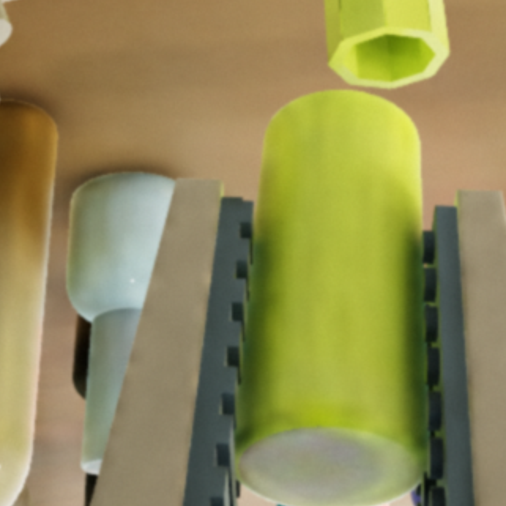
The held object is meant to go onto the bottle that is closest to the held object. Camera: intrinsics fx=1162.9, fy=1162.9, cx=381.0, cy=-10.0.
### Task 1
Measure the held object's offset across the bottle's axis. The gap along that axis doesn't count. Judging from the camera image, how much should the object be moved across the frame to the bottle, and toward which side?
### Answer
5.8 mm toward the right
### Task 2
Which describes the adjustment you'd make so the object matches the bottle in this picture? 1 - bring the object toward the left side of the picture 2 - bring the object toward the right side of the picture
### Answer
2
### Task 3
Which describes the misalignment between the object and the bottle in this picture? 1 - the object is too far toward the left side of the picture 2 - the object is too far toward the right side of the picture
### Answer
1
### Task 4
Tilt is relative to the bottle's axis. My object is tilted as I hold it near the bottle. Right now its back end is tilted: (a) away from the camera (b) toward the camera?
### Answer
b
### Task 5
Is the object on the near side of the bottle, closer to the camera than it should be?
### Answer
No
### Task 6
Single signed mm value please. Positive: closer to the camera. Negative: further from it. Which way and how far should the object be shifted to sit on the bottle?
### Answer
6.1
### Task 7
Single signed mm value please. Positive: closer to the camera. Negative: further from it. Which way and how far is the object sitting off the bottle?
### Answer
-6.1
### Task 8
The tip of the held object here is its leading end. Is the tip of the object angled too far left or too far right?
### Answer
Too far right
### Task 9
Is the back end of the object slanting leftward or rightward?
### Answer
It slants leftward.
